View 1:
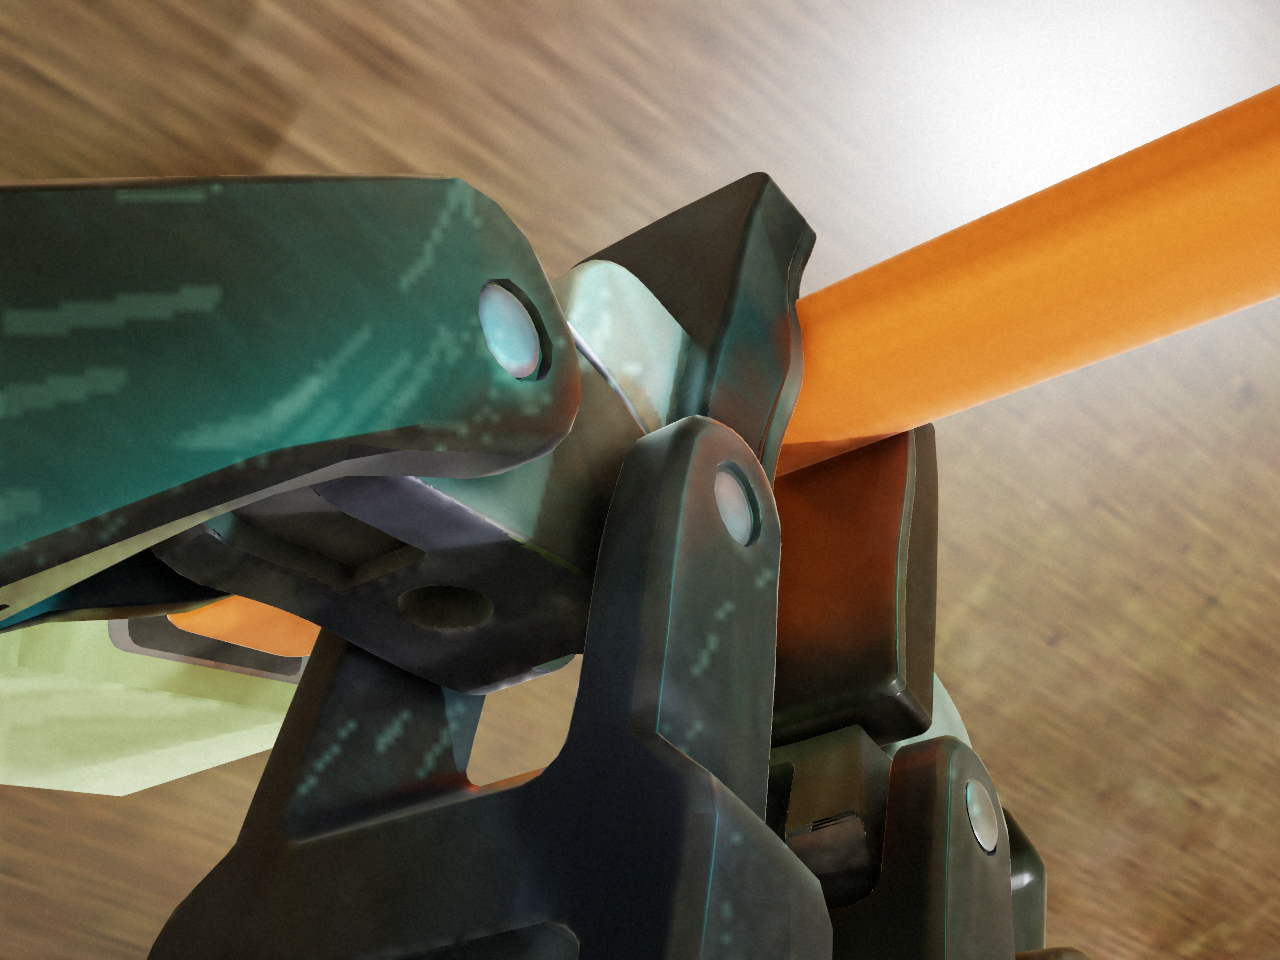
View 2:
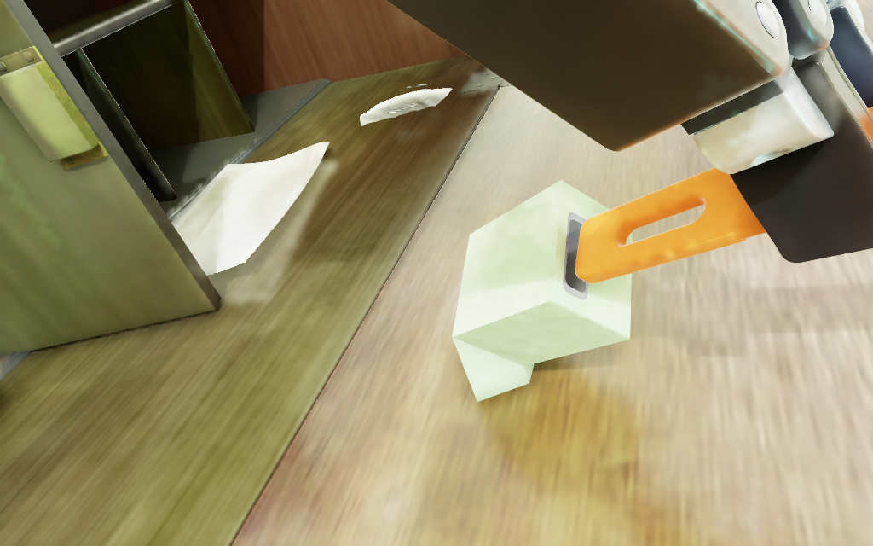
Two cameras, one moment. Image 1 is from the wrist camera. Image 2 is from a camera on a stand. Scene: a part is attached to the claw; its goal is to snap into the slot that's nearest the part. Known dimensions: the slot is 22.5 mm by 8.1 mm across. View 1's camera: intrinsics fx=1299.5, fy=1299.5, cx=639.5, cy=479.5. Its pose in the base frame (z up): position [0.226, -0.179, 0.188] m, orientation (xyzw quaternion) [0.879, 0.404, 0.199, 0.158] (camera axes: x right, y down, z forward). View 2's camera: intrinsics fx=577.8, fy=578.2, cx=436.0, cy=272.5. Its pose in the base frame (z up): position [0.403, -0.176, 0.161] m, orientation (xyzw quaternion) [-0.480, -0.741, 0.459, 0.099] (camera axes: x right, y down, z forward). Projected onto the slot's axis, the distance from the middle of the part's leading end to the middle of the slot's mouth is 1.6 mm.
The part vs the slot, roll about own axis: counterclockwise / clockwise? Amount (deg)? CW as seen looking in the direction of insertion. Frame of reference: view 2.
1 degree clockwise
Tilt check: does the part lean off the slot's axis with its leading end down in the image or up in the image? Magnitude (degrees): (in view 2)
3 degrees up
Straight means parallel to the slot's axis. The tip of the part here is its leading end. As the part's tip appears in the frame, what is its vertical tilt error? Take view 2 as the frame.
Tip tilted up
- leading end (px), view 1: (228, 621)
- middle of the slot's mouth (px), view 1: (220, 627)
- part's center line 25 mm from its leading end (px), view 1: (388, 556)
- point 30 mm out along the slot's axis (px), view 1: (401, 552)
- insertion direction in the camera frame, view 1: [-0.78, 0.31, 0.54]
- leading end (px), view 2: (582, 253)
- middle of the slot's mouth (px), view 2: (577, 255)
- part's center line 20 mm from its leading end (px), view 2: (639, 233)
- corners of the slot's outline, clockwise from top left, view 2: (570, 217), (589, 228), (585, 294), (564, 284)
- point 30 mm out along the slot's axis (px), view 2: (664, 217)
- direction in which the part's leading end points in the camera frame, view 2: [-0.55, 0.24, 0.80]
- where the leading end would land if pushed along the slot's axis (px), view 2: (578, 255)
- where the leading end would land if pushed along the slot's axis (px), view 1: (220, 625)
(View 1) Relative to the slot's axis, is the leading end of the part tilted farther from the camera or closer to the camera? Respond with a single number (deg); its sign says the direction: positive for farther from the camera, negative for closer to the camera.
-3
